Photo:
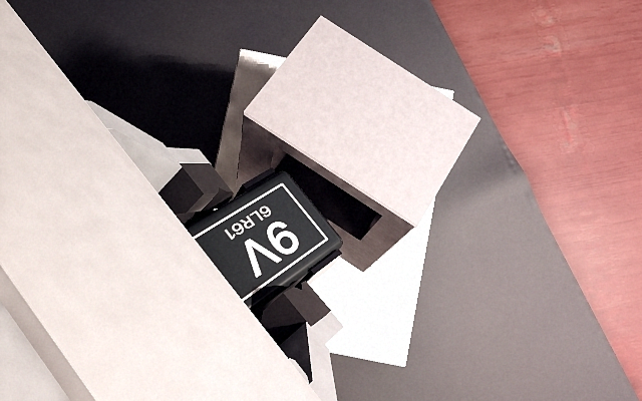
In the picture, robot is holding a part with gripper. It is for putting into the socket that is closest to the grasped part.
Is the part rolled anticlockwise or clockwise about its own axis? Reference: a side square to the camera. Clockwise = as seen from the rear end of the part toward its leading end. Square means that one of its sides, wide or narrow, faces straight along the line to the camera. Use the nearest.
anticlockwise
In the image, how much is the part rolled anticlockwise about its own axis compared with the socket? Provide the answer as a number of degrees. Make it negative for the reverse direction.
-2
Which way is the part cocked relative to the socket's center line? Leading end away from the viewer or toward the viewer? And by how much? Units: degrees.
away, 14 degrees
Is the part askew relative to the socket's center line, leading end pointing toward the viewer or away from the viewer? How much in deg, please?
away, 14 degrees
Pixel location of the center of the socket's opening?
(320, 196)
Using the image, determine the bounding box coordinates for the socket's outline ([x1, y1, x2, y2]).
[267, 145, 382, 240]
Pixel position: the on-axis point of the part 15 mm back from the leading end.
(265, 245)
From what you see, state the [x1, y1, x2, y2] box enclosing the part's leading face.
[266, 169, 346, 269]
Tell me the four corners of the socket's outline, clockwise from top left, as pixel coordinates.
(275, 145), (382, 215), (360, 240), (267, 179)
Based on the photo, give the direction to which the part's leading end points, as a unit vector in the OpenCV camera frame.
[0.70, -0.46, 0.55]
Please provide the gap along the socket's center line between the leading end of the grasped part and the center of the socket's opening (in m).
0.0077 m
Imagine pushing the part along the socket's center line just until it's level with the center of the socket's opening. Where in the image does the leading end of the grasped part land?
(320, 196)
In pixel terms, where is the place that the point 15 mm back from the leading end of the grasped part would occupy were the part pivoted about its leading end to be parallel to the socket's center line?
(276, 262)
